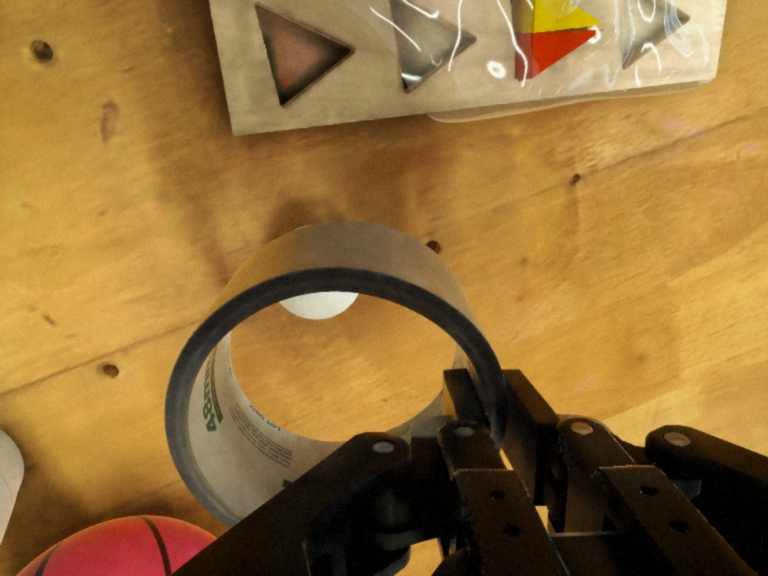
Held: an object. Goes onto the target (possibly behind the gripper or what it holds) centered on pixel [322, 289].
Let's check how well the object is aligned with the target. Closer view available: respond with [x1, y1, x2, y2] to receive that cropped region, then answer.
[150, 120, 550, 520]
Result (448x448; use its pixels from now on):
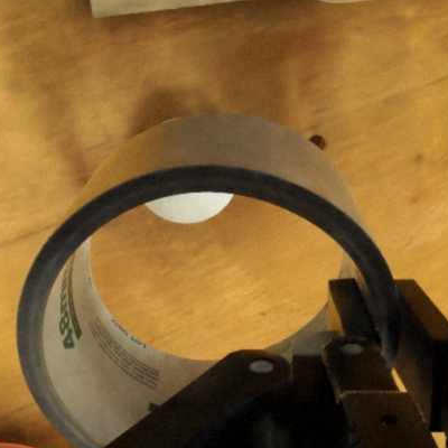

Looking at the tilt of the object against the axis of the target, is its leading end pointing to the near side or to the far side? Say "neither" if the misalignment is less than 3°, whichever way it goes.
far side

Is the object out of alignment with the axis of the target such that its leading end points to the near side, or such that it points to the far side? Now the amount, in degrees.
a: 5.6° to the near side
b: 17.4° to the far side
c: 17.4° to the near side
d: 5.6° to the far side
d

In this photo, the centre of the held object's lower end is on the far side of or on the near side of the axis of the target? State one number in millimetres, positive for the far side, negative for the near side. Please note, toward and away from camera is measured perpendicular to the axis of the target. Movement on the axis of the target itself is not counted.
9

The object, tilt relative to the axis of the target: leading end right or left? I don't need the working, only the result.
right
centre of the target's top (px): [193, 189]
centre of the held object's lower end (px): [214, 253]
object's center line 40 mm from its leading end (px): [207, 323]
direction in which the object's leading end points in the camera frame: [-0.02, -0.34, 0.94]
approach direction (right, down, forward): [-0.23, -0.37, 0.90]

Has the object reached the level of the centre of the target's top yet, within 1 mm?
no
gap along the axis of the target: 32 mm
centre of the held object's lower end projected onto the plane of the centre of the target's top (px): [199, 211]
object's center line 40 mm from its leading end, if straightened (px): [241, 326]
